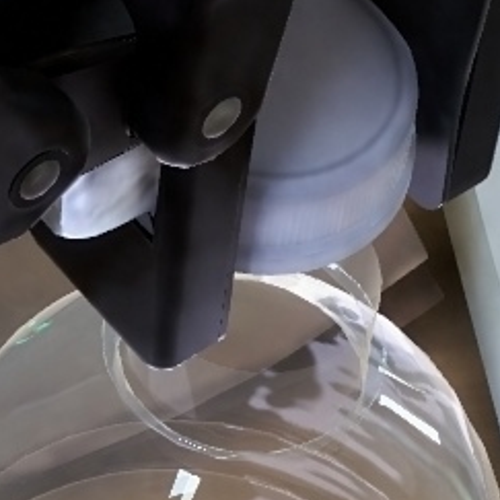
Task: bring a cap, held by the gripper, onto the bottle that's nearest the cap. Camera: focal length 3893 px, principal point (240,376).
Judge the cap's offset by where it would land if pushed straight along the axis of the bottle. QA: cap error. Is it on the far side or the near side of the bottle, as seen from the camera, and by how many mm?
Far side, 2.8 mm
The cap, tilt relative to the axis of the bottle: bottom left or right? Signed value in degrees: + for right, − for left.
1
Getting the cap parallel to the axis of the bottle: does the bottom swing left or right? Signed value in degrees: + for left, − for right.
1
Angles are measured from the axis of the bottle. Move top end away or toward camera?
away
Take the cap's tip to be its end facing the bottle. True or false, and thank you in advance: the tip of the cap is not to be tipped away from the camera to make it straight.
True
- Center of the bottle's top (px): (245,336)
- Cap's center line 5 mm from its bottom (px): (263,116)
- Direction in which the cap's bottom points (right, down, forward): [-0.09, 0.54, 0.84]
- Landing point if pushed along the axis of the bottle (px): (231,310)
